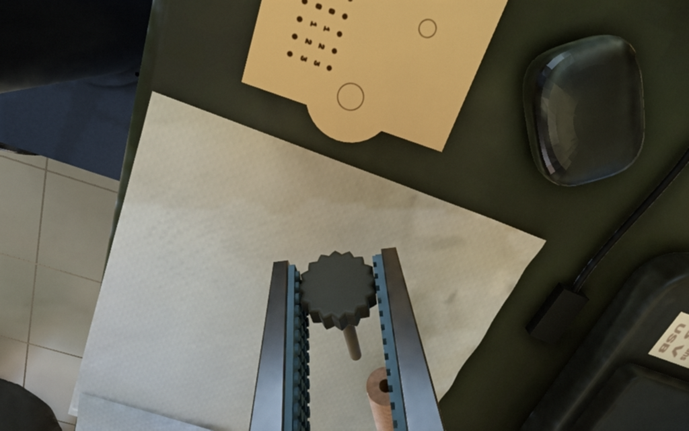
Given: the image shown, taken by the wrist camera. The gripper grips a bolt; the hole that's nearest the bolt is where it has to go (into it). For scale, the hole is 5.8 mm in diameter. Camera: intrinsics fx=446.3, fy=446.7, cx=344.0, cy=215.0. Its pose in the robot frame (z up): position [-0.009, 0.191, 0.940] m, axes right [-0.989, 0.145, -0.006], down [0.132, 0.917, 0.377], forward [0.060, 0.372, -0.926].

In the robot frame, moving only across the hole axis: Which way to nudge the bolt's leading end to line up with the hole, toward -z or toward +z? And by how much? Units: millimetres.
+z, 4.2 mm

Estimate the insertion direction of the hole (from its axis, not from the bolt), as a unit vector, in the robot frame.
[0.00, 0.90, -0.45]

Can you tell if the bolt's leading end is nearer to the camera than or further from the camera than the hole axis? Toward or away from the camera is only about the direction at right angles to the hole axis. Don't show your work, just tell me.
Further

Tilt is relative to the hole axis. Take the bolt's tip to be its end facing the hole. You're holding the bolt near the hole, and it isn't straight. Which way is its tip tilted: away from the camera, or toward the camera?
away

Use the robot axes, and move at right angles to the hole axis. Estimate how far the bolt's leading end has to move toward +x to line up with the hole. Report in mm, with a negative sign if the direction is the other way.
-10.3

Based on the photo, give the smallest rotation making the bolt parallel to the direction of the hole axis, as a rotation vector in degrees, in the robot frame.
[3, 0, 1]
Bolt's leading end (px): (355, 355)
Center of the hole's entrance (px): (385, 385)
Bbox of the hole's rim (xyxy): [379, 379, 392, 392]
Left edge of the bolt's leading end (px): (350, 356)
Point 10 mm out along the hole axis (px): (384, 377)
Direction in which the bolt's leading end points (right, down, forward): [0.12, 0.62, 0.78]
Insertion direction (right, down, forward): [0.13, 0.65, 0.75]
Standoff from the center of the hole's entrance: 24.4 mm
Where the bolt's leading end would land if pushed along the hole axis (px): (361, 377)
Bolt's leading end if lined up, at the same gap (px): (381, 363)
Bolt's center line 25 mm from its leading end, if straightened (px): (348, 327)
